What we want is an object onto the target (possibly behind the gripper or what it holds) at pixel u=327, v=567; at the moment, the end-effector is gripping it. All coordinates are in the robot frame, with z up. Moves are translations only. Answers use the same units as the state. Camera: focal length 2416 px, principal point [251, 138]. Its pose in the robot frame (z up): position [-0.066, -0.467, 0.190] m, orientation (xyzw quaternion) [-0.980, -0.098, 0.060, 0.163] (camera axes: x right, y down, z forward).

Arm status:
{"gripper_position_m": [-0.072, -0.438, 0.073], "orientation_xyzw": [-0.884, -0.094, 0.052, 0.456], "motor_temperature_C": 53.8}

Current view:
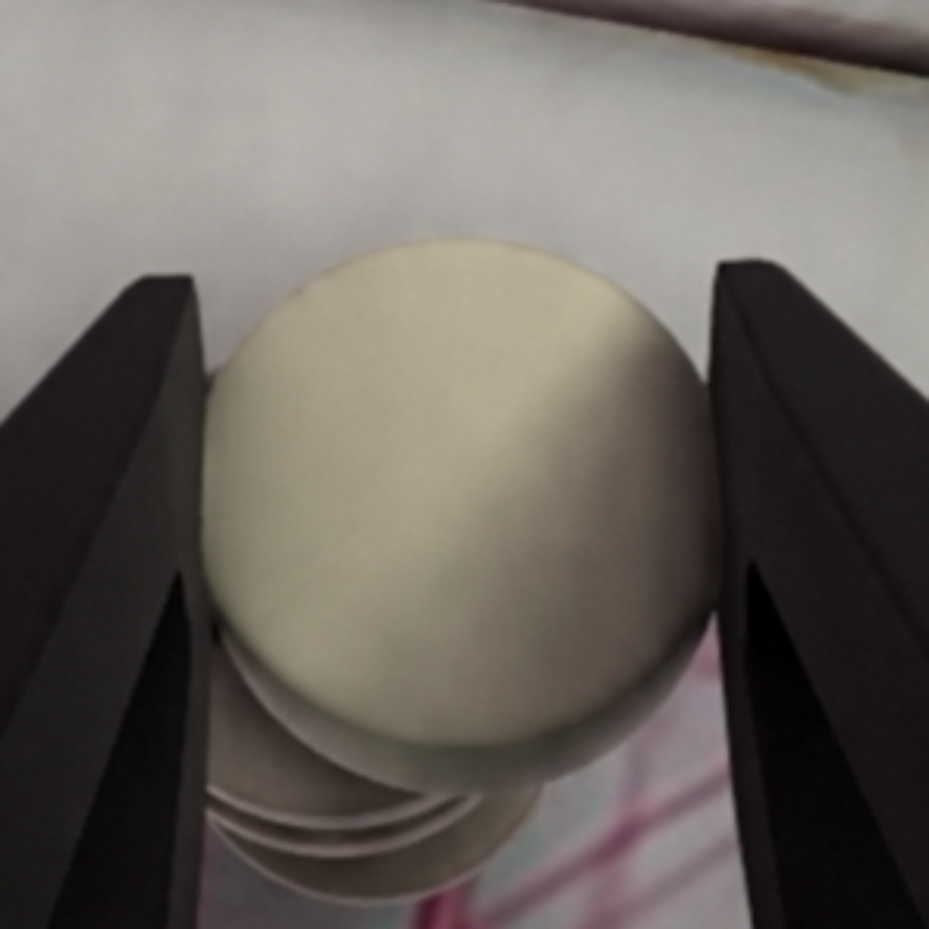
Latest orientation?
[-0.884, -0.094, 0.052, 0.456]
